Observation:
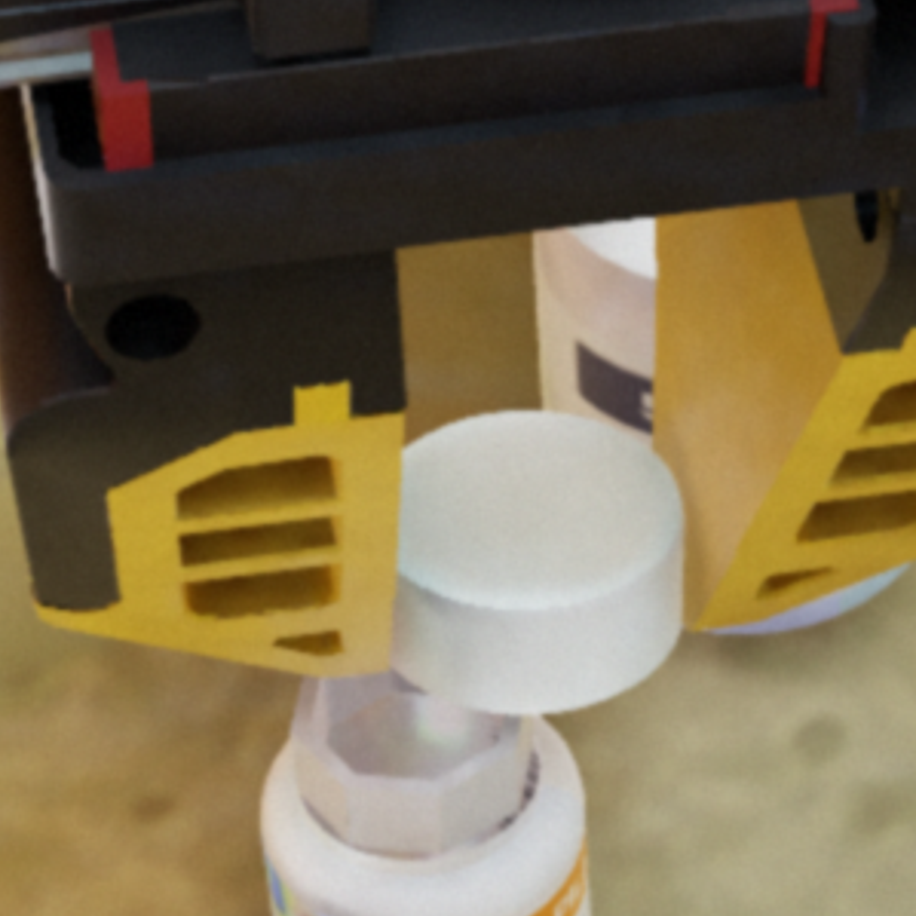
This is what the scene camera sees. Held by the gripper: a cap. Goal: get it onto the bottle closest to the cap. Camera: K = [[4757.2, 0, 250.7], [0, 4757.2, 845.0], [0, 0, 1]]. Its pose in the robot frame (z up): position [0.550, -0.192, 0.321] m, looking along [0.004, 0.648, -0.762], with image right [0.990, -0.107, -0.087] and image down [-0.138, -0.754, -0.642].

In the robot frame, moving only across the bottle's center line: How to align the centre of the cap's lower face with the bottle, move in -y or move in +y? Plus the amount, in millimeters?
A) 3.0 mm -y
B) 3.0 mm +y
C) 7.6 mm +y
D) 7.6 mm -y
A

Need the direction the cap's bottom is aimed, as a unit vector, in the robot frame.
[-0.05, -0.12, -0.99]

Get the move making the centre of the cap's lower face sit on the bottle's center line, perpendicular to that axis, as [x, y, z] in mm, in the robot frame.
[-9.5, -3.0, 0.0]

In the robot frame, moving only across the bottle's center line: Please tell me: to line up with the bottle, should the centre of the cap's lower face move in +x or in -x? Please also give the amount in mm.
9.5 mm -x

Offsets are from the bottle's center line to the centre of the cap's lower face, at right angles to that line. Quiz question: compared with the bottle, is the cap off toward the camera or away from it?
Away from it

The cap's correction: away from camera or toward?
Toward the camera.

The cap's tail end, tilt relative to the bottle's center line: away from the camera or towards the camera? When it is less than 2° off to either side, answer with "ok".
Away

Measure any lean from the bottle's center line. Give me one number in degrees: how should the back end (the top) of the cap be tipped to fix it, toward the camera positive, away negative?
+7°

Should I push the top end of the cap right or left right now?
Left

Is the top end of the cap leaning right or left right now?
Right

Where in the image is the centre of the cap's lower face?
[526, 615]

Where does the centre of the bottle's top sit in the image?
[412, 705]

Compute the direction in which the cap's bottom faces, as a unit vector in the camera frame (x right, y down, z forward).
[0.05, 0.73, 0.68]

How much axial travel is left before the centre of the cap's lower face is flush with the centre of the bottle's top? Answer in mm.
5.1 mm

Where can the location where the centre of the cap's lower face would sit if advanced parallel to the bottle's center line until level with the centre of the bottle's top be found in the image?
[529, 660]
